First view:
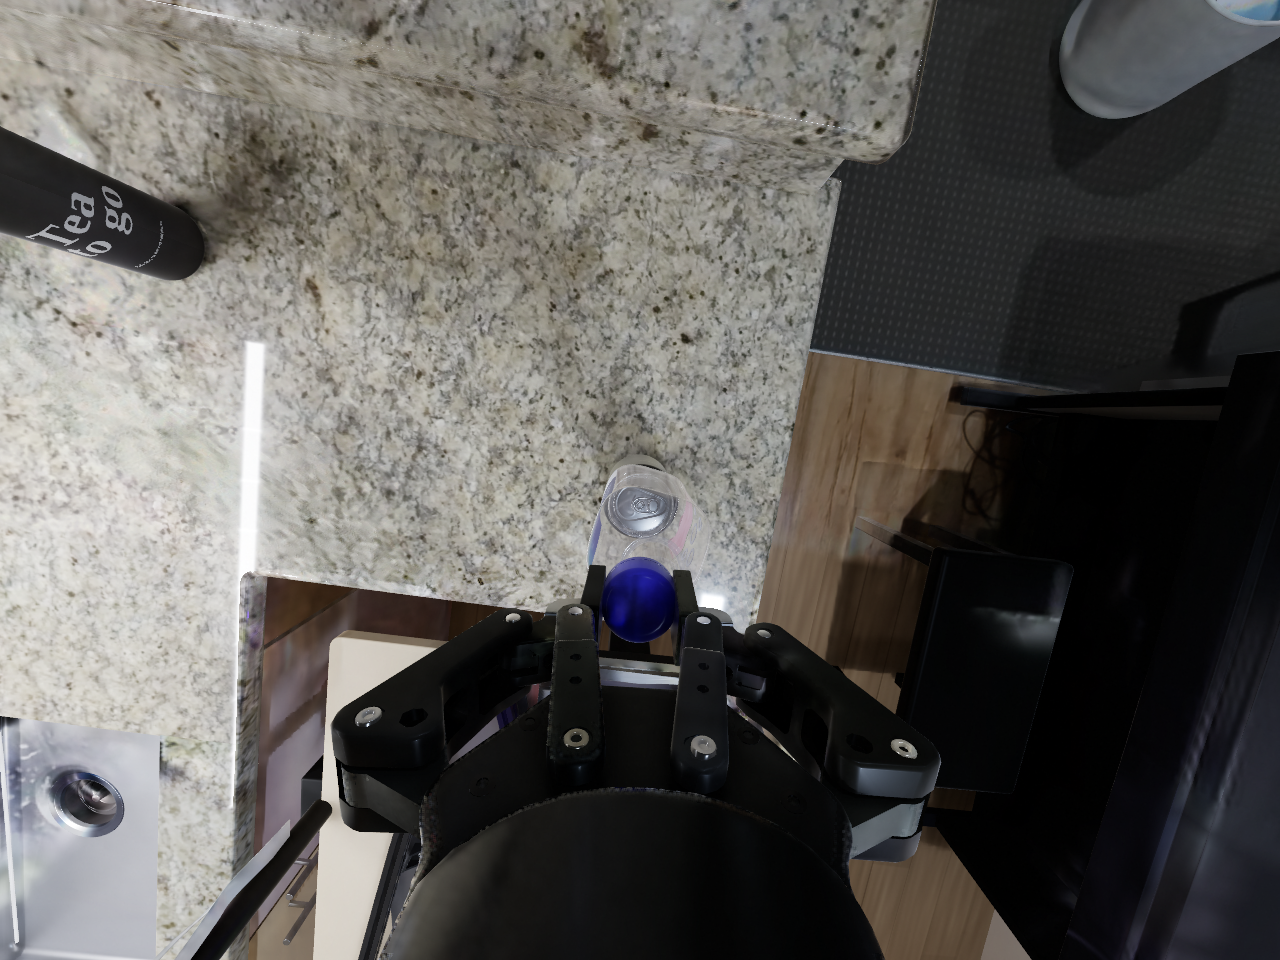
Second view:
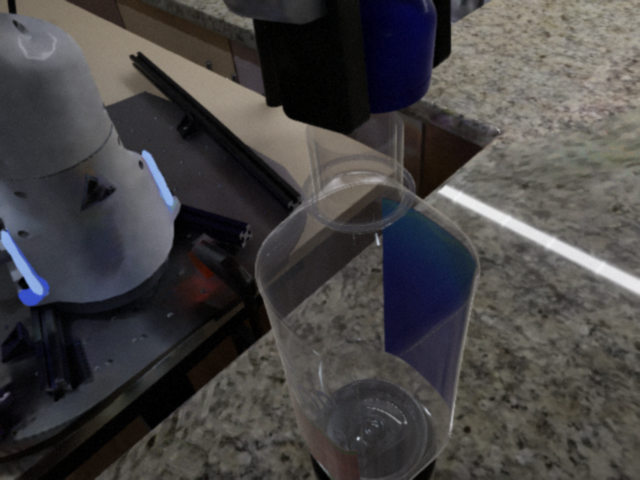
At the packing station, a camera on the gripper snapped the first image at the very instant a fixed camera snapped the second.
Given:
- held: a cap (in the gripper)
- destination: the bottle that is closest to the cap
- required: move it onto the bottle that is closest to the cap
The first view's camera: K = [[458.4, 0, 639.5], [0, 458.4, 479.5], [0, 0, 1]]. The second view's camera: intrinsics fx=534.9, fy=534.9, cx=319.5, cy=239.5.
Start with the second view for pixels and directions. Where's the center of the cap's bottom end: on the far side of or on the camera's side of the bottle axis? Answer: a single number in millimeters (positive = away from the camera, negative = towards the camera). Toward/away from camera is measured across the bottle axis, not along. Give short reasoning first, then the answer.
The second view: leading end at [368, 79], bottle at [354, 127]
The first view: leading end at [639, 591], bottle at [654, 583]
Let g be the gap along the axis, d the offset away from the second view's camera, and s the offset to the right in the second view
s ≈ 4.0 mm
In the second view it looks 11.5 mm out along the axis: 0.83 g + 0.56 d - 0.01 s = 11.5
In the first view it looks -7.0 mm across the axis (right is positive): -0.9 d - 0.44 s = -7.0
Solving: g = 10.0 mm, d = 5.8 mm
=> 5.8
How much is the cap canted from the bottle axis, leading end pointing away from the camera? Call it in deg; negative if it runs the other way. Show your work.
Leading end at [368, 79]
10 mm back along its center line: [369, 41]
If it were straight, that would be at [367, 41]
The difference has a component of 0.4 px towards the camera
At about 1.96 px/mm, that's 0.4 / 1.96 = 0.2 mm
Its back end leans asin(0.2 / 10) = 1° that way, so its leading end points away from the camera
=> 1
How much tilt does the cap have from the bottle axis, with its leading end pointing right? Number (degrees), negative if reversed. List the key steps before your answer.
Leading end at [368, 79]
10 mm back along its center line: [369, 41]
If it were straight, that would be at [367, 41]
The difference has a component of 2.8 px right
At about 4.26 px/mm, that's 2.8 / 4.26 = 0.7 mm
Its back end leans asin(0.7 / 10) = 4° that way, so its leading end points left
=> -4
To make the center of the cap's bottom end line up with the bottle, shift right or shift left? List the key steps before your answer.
Leading end at [368, 79], bottle at [354, 127]
Gap along the axis ≈ 10.0 mm
Pushed straight on, it lands at [369, 114]
Its miss has a component of 15.6 px right
Scale that way ≈ 3.87 px/mm
Offset = 15.6 / 3.87 = 4.0 mm
=> Left
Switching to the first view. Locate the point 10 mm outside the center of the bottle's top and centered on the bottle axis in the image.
[655, 591]
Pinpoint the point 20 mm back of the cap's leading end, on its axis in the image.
[639, 608]
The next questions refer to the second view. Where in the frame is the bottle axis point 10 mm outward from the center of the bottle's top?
[352, 93]
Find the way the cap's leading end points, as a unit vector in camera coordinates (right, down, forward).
[0.03, 0.68, 0.73]
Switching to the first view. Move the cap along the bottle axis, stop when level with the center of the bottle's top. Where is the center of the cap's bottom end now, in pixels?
[638, 583]
